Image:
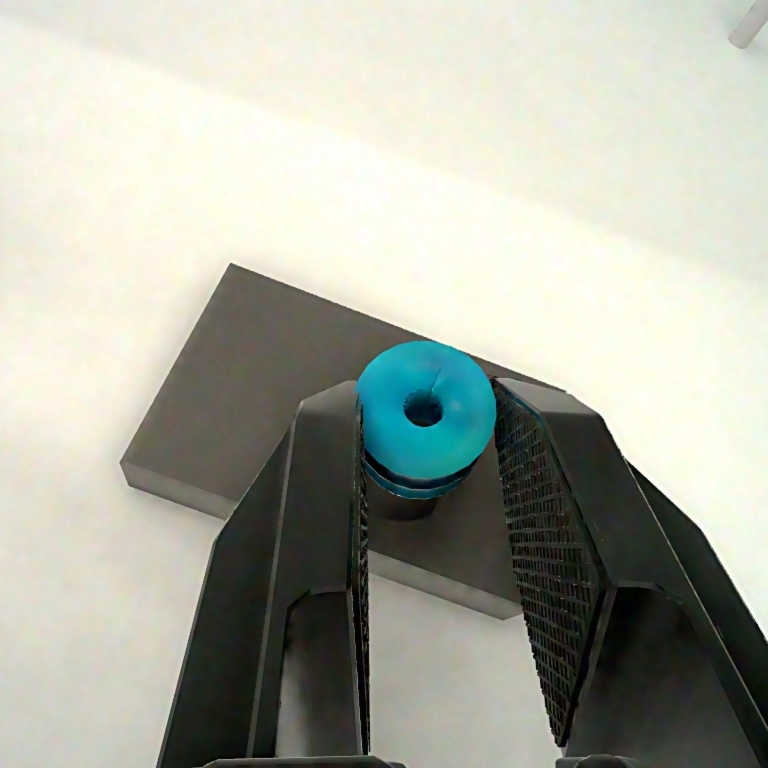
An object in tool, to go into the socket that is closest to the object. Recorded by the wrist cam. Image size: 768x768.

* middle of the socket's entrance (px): (399,464)
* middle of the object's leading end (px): (418,437)
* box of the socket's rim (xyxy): [342, 411, 454, 521]
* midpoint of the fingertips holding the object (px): (417,390)
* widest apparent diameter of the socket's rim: 117 px
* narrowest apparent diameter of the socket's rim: 106 px
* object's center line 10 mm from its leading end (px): (421,419)
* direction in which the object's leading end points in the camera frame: [0.00, 0.35, 0.94]
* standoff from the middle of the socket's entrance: 12.8 mm
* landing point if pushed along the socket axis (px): (399,464)
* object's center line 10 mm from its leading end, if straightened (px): (435,412)

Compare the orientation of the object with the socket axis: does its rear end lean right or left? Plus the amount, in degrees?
12° left

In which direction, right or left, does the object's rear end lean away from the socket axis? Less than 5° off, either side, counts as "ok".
left

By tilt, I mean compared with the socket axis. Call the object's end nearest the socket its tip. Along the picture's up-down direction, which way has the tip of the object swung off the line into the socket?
Upward
